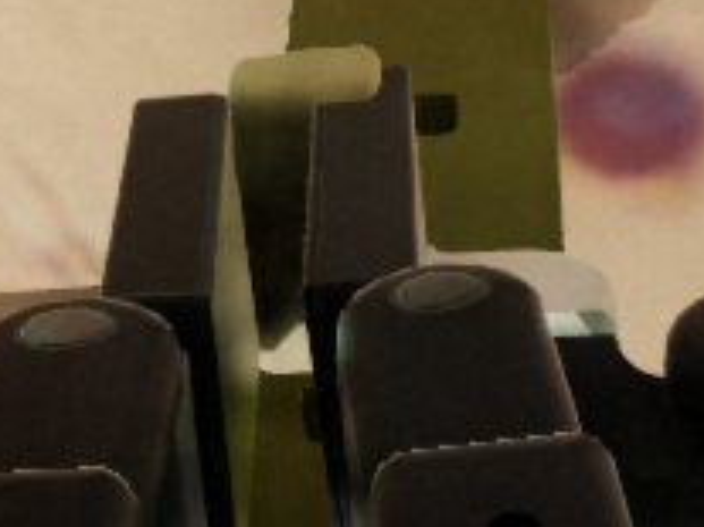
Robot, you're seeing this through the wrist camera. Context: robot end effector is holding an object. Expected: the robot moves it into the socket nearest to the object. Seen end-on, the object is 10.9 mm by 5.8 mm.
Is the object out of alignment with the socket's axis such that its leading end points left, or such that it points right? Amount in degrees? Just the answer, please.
right, 1°
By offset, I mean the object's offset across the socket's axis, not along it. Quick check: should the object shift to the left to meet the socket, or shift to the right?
It should shift to the right.
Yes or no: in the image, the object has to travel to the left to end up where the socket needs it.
No
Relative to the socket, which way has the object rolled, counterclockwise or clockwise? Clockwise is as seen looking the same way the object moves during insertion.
clockwise
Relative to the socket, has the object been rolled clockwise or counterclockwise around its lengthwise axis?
clockwise
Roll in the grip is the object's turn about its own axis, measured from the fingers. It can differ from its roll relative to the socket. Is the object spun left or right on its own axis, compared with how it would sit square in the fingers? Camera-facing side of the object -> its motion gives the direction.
left
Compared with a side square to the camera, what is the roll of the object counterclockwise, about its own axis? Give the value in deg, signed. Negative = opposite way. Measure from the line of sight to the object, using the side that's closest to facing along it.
-10
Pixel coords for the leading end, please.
x=321, y=363
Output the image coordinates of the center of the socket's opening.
x=378, y=416
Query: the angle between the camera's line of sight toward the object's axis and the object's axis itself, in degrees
51°
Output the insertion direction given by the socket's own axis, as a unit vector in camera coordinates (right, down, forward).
[-0.02, 0.82, 0.57]
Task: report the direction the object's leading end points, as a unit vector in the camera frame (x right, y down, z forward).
[-0.01, 0.81, 0.59]
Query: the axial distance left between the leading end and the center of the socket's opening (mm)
5.3 mm
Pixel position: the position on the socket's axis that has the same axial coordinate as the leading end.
x=376, y=361
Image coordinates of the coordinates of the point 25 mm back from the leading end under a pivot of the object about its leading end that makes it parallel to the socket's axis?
x=306, y=83
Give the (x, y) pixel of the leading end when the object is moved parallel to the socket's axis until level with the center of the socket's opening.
x=325, y=417
